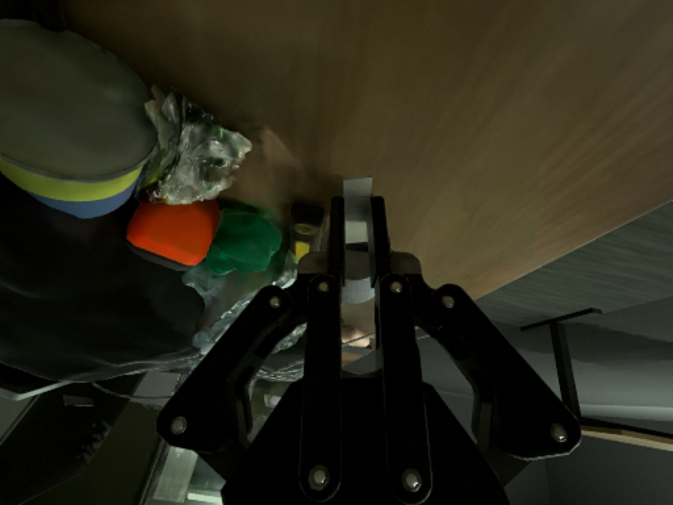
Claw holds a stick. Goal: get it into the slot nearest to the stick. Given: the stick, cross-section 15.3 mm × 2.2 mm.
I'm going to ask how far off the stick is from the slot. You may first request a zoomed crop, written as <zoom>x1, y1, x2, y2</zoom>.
<zoom>280, 160, 420, 300</zoom>
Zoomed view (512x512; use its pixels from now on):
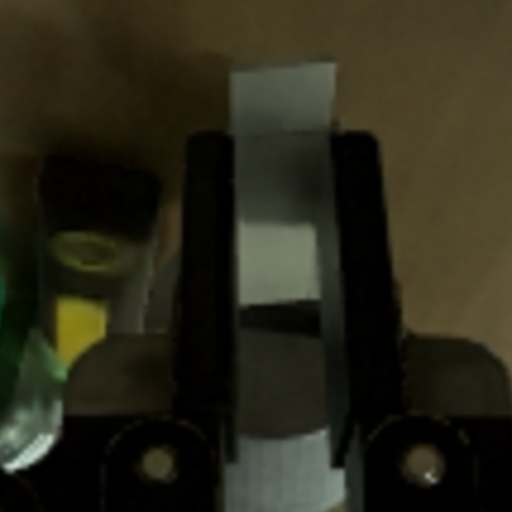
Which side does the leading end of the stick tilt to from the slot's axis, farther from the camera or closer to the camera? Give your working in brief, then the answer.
Leading end at (271, 298)
50 mm back along its center line: (282, 95)
If it were straight, that would be at (276, 85)
The difference has a component of 9.6 px closer to the camera
At about 6.74 px/mm, that's 9.6 / 6.74 = 1.4 mm
Its back end leans asin(1.4 / 50) = 2° that way, so its leading end points farther from the camera
Final answer: farther
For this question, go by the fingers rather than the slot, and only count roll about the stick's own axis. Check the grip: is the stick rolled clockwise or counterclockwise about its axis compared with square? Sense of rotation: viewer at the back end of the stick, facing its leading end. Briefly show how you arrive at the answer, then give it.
Across its leading end, its midline runs from (223, 303) to (319, 293)
Square in the fingers, that would run from (223, 298) to (319, 298)
So it's rolled about 6° counterclockwise
Final answer: counterclockwise
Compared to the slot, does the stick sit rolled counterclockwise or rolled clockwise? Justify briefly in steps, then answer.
Across its leading end, its midline runs from (223, 303) to (319, 293)
Matched to the slot, that would run from (223, 292) to (319, 303)
So it's rolled about 14° counterclockwise
Final answer: counterclockwise
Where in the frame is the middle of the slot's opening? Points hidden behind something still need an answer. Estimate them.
(272, 320)
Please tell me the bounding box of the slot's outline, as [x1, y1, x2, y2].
[217, 303, 327, 337]
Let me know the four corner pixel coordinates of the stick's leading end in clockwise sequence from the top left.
(222, 297), (318, 287), (320, 299), (224, 309)
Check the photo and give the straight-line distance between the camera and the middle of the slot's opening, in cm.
17.4 cm
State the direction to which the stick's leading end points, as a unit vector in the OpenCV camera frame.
[0.03, 0.44, 0.90]
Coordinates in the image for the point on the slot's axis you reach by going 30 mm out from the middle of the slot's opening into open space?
(274, 214)
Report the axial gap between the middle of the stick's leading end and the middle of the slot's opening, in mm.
3.7
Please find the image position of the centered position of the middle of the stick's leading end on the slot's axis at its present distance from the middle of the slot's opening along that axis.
(272, 308)
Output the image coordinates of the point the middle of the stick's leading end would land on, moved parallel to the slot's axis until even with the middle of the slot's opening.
(271, 309)
